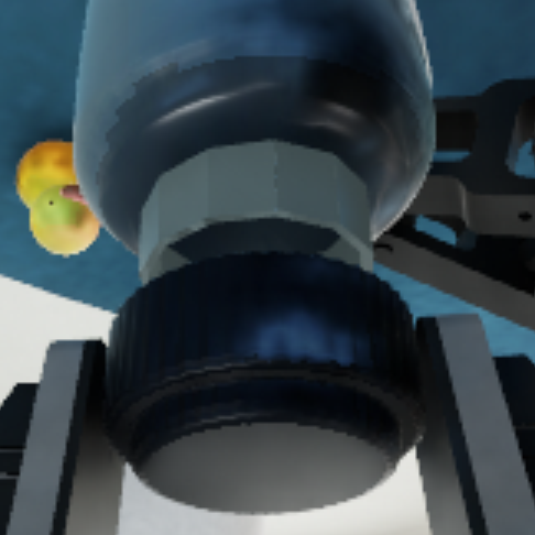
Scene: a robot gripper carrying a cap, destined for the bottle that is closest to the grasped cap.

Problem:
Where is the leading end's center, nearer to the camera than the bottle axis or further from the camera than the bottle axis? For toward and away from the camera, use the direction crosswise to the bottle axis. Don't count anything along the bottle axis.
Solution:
nearer

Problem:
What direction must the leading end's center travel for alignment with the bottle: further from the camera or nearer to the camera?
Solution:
further

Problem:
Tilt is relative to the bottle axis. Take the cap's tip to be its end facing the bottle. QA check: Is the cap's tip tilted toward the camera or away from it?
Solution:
The tip is tilted 4° away from the camera.
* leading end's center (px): [257, 339]
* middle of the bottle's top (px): [254, 280]
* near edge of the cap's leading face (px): [253, 247]
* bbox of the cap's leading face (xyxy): [108, 247, 412, 406]
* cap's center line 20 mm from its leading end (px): [261, 473]
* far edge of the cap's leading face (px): [259, 406]
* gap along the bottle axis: 13.4 mm
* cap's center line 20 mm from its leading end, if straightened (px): [262, 477]
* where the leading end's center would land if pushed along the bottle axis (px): [253, 258]
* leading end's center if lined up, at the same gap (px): [258, 359]
